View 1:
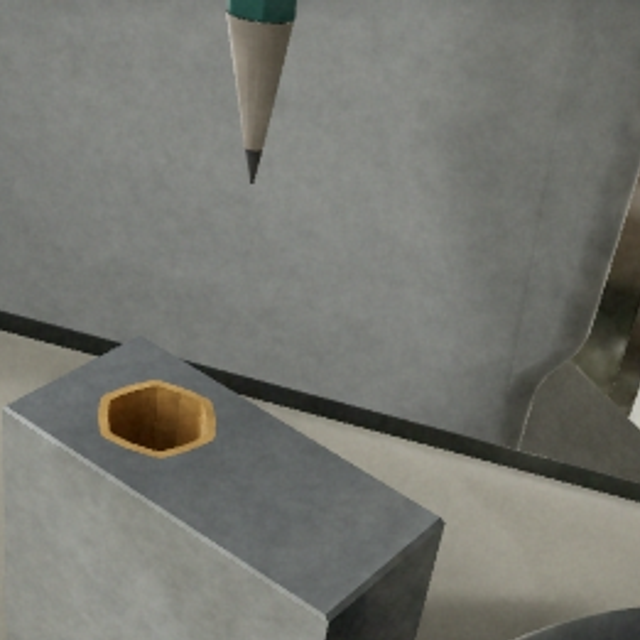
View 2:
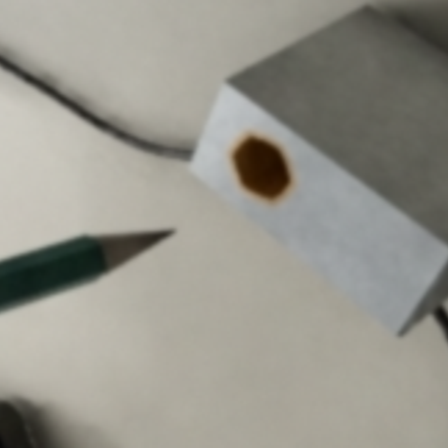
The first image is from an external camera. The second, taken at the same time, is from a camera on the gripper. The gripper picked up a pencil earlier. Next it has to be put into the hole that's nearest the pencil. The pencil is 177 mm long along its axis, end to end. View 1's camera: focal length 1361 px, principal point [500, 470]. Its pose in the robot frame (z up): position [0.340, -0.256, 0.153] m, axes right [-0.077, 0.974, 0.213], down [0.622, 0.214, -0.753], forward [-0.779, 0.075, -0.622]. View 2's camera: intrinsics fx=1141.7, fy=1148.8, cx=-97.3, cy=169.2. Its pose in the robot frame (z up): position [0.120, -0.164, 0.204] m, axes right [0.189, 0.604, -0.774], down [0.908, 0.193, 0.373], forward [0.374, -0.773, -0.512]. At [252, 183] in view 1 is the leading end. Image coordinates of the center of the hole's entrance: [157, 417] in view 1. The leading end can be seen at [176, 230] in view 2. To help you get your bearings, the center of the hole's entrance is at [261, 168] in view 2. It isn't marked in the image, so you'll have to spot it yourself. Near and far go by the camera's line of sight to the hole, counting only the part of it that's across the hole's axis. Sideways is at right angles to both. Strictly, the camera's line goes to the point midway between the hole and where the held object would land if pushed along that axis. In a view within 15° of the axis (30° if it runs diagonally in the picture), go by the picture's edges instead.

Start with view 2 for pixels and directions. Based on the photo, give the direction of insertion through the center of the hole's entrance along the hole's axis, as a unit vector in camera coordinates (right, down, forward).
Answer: [0.77, -0.37, 0.51]
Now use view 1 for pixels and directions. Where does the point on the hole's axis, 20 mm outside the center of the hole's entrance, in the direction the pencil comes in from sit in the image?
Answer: [167, 279]
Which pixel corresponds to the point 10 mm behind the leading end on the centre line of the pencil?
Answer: [256, 92]
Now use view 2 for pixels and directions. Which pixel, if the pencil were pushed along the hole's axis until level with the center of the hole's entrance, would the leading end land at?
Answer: [295, 156]
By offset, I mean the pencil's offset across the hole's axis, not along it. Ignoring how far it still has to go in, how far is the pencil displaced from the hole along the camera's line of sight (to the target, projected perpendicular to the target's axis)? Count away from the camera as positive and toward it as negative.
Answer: -8.3 mm
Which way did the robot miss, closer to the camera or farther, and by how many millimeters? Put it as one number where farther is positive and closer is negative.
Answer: -8.3 mm
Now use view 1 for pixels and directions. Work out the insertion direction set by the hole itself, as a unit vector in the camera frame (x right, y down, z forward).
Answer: [-0.21, 0.75, 0.62]
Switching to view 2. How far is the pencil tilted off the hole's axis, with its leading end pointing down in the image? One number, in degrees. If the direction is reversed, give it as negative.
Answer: 10
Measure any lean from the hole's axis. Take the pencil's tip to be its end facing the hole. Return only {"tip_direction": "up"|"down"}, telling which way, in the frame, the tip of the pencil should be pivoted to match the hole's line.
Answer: {"tip_direction": "up"}
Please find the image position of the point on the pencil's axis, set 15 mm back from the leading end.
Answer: [106, 252]
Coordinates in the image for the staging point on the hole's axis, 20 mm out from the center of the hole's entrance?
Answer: [190, 211]
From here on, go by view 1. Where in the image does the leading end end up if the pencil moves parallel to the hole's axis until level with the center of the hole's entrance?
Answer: [226, 413]
